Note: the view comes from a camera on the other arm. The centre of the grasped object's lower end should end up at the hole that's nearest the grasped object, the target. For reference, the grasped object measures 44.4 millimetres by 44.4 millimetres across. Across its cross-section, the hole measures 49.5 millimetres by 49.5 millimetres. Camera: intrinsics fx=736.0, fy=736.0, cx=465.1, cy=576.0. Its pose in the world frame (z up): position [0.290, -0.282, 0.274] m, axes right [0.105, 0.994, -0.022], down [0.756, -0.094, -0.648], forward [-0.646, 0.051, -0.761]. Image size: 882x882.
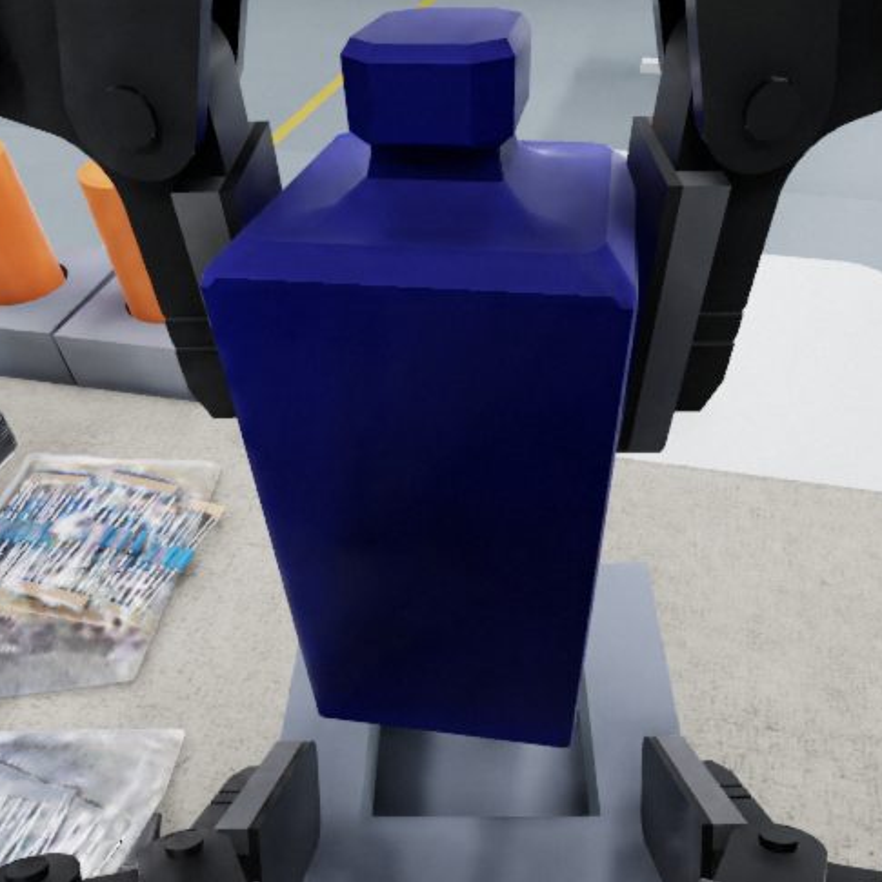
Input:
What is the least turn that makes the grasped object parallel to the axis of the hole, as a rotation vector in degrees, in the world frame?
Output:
[1, 5, 0]
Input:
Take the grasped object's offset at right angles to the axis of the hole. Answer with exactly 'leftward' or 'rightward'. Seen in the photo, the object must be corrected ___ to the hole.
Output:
rightward
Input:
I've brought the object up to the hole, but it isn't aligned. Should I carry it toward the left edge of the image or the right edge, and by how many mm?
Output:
The right edge, 3 mm
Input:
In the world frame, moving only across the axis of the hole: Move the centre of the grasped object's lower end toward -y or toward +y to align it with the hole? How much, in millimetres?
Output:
+y, 3 mm
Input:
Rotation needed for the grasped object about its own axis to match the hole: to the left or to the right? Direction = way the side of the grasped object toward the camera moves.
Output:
Right
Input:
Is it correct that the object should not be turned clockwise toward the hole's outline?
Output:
Yes
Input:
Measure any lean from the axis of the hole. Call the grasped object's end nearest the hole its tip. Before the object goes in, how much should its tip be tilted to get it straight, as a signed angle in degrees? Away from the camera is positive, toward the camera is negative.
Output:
+4.8°
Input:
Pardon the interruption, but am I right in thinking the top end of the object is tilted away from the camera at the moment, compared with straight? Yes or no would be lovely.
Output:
Yes
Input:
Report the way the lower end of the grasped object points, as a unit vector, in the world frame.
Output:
[0.08, -0.01, -1.00]
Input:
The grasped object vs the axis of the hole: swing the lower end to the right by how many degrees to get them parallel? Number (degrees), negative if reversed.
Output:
0.2
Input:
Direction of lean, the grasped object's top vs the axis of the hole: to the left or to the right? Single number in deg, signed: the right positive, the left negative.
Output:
0.2
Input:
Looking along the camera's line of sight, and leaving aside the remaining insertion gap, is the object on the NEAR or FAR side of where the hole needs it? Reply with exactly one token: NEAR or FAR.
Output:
NEAR
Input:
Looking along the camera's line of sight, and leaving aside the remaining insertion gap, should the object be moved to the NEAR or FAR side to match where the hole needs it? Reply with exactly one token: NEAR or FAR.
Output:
FAR
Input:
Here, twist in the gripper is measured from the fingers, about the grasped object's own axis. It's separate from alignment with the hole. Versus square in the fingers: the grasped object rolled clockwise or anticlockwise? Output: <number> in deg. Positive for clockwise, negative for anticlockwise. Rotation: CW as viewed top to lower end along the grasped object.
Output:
9.8
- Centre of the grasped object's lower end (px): [462, 637]
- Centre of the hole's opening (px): [479, 710]
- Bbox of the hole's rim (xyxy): [358, 622, 601, 817]
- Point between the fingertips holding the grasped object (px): [456, 392]
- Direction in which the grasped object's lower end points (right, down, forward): [0.02, 0.71, 0.70]
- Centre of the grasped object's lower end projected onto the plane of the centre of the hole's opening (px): [465, 717]
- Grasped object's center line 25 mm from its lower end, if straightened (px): [458, 550]
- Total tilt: 4.8°
